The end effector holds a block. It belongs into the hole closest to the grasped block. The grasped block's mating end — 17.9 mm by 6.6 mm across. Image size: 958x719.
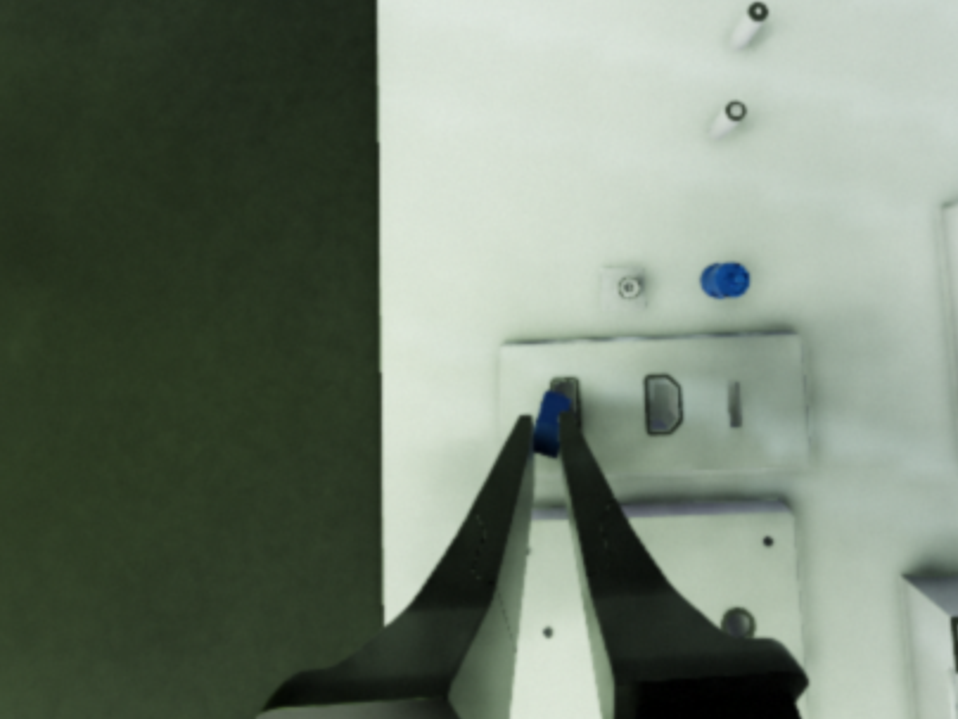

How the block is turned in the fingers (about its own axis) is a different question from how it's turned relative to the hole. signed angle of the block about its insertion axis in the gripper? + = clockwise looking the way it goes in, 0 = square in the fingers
+21°
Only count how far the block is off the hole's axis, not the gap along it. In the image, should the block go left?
No
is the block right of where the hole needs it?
no
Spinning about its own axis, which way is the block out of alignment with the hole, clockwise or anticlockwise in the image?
It's out clockwise.
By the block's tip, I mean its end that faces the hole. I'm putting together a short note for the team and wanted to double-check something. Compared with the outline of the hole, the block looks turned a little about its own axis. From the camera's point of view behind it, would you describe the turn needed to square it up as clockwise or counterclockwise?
Counterclockwise
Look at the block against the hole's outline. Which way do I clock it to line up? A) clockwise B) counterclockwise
B
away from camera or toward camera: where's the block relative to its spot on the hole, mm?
away from camera, 2.5 mm
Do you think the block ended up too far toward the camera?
No
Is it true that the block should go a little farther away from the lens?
No
